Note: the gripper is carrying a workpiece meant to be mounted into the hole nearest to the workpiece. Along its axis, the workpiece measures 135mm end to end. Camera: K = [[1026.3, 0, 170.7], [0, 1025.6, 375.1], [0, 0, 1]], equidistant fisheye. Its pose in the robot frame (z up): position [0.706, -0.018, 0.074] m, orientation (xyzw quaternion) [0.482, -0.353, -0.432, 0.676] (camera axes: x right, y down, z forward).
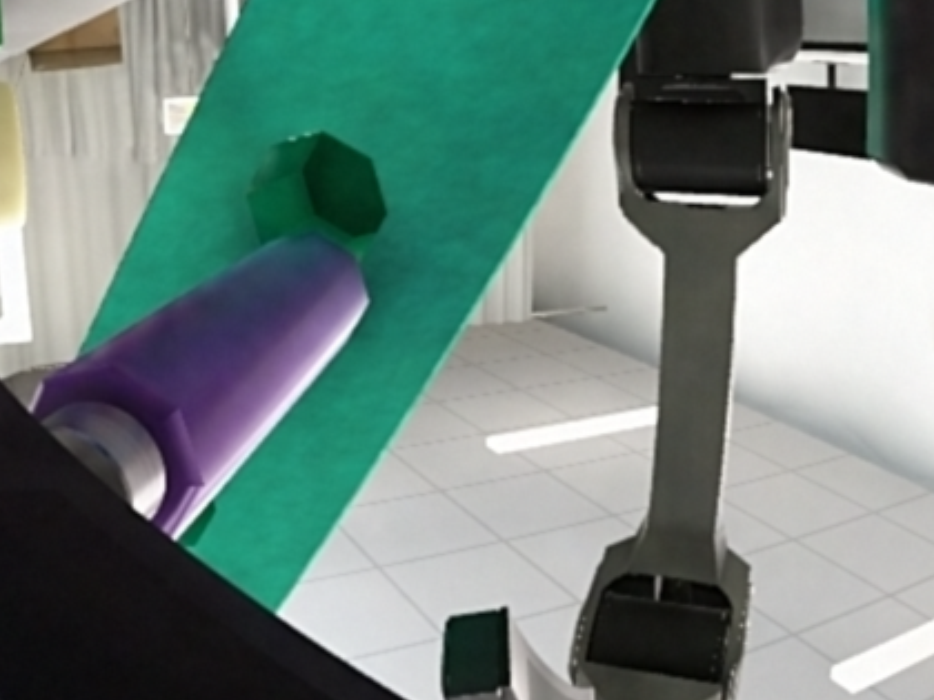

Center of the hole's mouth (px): (315, 203)
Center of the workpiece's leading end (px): (310, 289)
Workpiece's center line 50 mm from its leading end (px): (199, 384)
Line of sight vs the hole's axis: 16°
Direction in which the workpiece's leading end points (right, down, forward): [0.38, -0.29, 0.88]
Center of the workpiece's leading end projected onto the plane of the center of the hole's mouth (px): (314, 285)
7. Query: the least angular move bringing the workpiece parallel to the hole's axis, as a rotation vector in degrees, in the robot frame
[0, 0, 0]
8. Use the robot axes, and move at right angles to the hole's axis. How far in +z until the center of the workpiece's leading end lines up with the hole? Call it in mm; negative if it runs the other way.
-13
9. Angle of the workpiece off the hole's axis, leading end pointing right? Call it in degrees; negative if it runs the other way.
0
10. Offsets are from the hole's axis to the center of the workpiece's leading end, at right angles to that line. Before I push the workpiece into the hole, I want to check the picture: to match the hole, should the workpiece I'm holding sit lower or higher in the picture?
higher
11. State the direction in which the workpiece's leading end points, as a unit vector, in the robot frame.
[-0.72, -0.70, 0.00]
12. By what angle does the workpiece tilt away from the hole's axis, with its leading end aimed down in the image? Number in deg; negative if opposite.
0
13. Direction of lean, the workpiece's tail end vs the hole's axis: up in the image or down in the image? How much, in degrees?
0°
